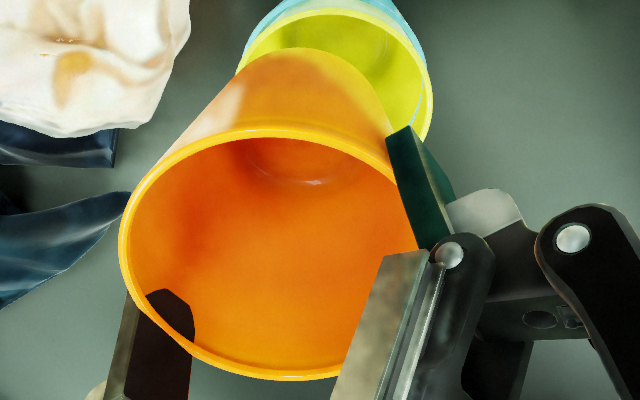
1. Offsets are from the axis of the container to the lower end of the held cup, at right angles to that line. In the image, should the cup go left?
No

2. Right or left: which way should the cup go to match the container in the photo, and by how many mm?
Right, 9.9 mm

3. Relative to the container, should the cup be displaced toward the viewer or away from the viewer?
Away from the viewer
